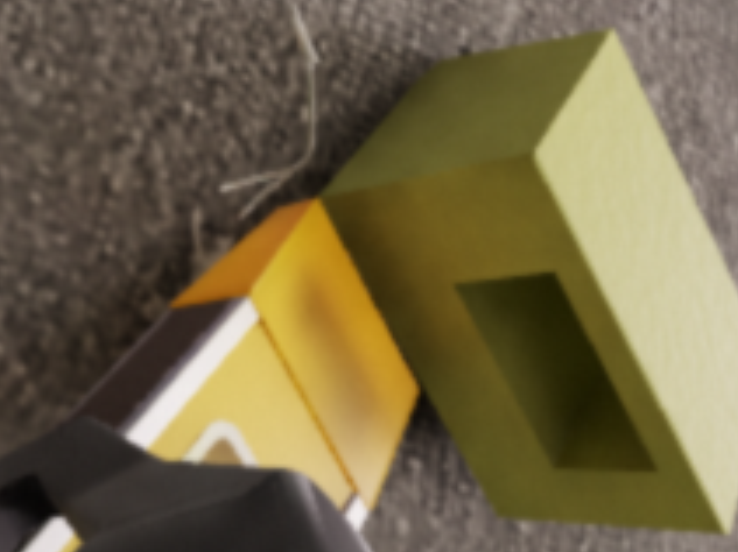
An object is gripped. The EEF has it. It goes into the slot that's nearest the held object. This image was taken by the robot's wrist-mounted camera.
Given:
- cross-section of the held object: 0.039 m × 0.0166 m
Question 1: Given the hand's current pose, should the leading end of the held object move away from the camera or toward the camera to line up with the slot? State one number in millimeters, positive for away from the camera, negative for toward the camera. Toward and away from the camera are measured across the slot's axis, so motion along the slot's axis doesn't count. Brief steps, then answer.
Leading end at [351, 297], slot at [554, 376]
Gap along the axis ≈ 9.2 mm
Pushed straight in, it lands at [374, 266]
Its miss has a component of 2.9 px toward the camera
Scale that way ≈ 4.04 px/mm
Offset = 2.9 / 4.04 = 0.7 mm
Final answer: 0.7
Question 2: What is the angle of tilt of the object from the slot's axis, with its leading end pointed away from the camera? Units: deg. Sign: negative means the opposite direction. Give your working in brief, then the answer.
Leading end at [351, 297]
30 mm back along its center line: [267, 408]
If it were straight, that would be at [263, 417]
The difference has a component of 8.7 px toward the camera
At about 3.8 px/mm, that's 8.7 / 3.8 = 2.3 mm
Its rear end leans asin(2.3 / 30) = 4° that way, so its leading end points away from the camera
Final answer: 4
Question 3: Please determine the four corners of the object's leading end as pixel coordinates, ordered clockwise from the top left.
[280, 205], [318, 195], [421, 389], [381, 392]
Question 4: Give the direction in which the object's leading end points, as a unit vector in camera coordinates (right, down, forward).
[0.56, -0.45, 0.69]
